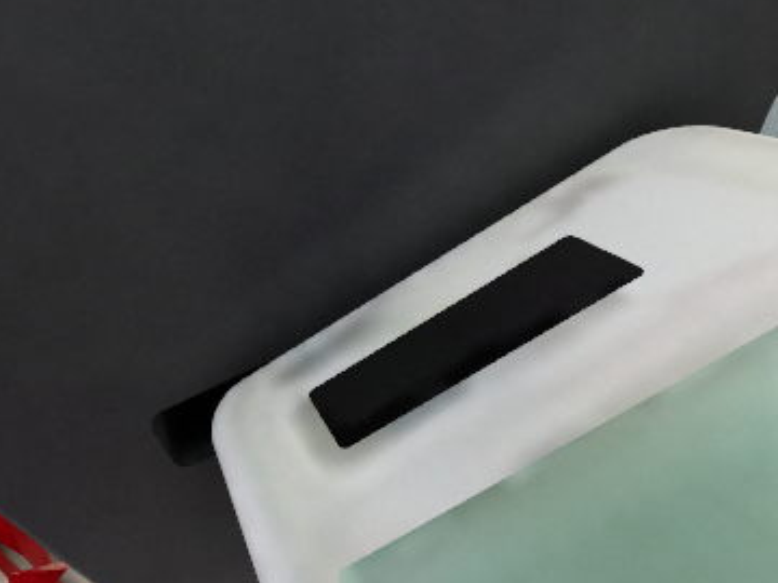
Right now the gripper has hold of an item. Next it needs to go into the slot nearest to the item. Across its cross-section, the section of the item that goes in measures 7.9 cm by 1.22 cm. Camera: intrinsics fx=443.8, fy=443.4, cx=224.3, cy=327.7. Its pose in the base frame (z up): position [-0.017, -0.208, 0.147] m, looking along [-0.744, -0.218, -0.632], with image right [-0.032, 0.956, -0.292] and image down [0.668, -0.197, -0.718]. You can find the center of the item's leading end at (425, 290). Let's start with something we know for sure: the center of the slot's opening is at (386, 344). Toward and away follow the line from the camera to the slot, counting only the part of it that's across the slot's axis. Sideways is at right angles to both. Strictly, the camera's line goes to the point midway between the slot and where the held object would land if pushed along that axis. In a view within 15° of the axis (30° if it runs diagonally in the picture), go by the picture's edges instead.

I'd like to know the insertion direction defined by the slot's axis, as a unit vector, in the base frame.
[-0.94, -0.33, 0.00]
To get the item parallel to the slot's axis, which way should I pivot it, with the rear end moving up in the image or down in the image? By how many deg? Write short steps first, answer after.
Leading end at (425, 290)
30 mm back along its center line: (606, 437)
If it were straight, that would be at (610, 434)
The difference has a component of 4.9 px down in the image
At about 10.56 px/mm, that's 4.9 / 10.56 = 0.5 mm
Its rear end leans asin(0.5 / 30) = 1° that way, so its leading end points up in the image
Final answer: up, 1 deg
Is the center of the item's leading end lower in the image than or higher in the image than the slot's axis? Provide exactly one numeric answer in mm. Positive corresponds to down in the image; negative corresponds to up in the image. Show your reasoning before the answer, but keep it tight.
Leading end at (425, 290), slot at (386, 344)
Gap along the axis ≈ 1.2 mm
Pushed straight in, it lands at (420, 286)
Its miss has a component of 66.3 px up in the image
Scale that way ≈ 6.35 px/mm
Offset = 66.3 / 6.35 = 10.4 mm
Final answer: -10.4
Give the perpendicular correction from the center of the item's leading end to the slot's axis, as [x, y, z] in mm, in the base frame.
[2.2, -6.3, -9.3]
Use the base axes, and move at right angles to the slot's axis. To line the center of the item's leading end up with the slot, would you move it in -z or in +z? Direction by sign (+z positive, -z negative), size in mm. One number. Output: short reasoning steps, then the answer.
Move down in the image ≈ 10.4 mm, along [0.29, -0.82, -0.50]
Move away from the camera ≈ 4.8 mm, along [-0.17, 0.47, -0.87]
z: 10.4 × -0.5 + 4.8 × -0.87 = -9.4 mm
Final answer: -9.4
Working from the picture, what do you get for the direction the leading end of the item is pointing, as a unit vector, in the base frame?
[-0.95, -0.32, 0.01]
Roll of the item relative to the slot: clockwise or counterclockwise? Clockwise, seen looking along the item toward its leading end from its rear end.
counterclockwise
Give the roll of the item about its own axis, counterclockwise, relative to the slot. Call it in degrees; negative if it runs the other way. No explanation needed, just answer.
+11
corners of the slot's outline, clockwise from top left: (143, 418), (610, 206), (588, 283), (180, 471)
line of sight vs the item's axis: 51 deg
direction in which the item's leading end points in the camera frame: [-0.28, -0.58, 0.77]
